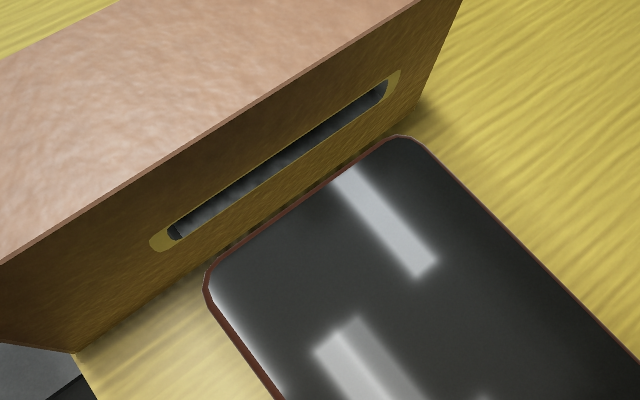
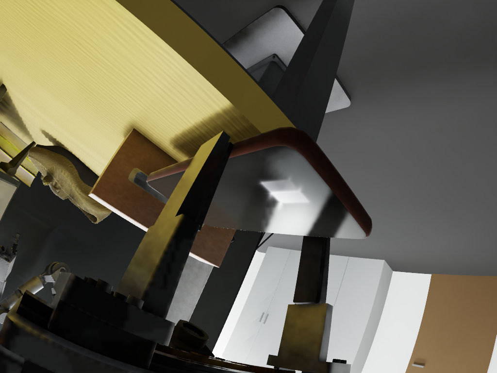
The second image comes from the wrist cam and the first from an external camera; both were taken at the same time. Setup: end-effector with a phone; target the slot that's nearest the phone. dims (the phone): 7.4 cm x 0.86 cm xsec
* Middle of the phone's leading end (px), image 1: [304, 197]
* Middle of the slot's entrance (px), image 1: [287, 156]
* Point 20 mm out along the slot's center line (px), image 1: [332, 208]
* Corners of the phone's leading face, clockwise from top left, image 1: [199, 266], [393, 128], [387, 142], [204, 274]
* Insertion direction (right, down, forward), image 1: [-0.63, -0.73, 0.26]
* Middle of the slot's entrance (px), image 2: [169, 199]
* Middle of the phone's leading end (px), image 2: [179, 201]
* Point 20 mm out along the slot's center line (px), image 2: [178, 198]
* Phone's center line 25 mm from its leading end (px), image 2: [192, 201]
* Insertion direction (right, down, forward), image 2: [-0.64, 0.07, 0.76]
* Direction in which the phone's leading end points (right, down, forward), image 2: [-0.64, 0.07, 0.77]
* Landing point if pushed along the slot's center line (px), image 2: [173, 201]
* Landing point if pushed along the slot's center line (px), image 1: [275, 164]

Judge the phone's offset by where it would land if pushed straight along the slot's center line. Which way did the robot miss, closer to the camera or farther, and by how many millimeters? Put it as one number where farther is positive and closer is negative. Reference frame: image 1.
-1.6 mm

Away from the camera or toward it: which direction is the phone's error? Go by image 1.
Toward the camera.

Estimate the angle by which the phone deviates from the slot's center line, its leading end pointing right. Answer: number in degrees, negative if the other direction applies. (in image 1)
0

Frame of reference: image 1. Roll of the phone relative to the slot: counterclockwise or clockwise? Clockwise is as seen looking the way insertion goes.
Clockwise

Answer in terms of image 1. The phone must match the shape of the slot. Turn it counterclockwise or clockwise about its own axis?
Counterclockwise

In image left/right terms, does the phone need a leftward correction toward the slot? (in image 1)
No

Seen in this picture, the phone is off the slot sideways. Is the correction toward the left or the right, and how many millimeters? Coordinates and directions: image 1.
Toward the right, 3.9 mm
